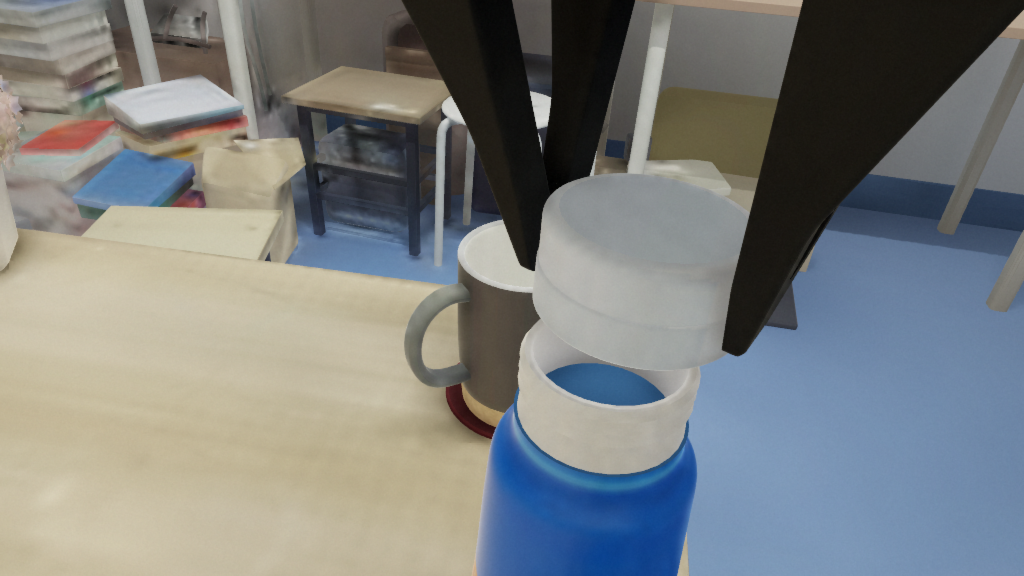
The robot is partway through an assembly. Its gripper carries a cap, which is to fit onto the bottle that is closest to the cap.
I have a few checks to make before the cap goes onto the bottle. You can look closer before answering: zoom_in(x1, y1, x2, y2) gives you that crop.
zoom_in(390, 150, 790, 550)
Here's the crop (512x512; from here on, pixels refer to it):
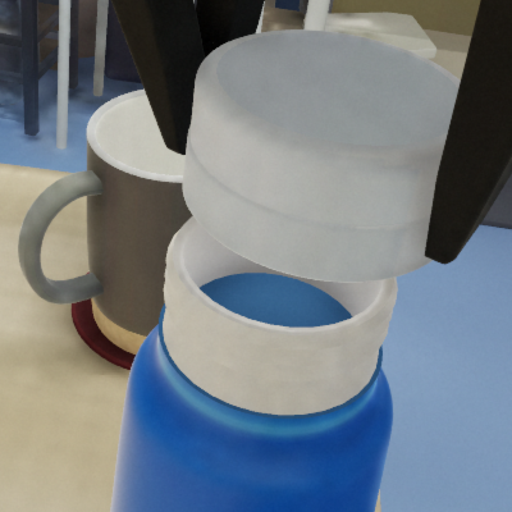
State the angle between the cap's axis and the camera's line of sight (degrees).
58 degrees
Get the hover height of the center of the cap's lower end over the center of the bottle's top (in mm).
7.1 mm
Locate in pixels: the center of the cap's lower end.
[314, 199]
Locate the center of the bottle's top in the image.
[282, 259]
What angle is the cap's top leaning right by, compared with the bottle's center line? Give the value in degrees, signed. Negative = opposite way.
1
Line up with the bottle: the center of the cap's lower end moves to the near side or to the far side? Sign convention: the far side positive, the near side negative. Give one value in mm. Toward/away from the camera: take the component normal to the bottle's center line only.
-7.1
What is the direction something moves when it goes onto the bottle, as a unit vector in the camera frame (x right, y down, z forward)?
[-0.06, 0.84, 0.54]
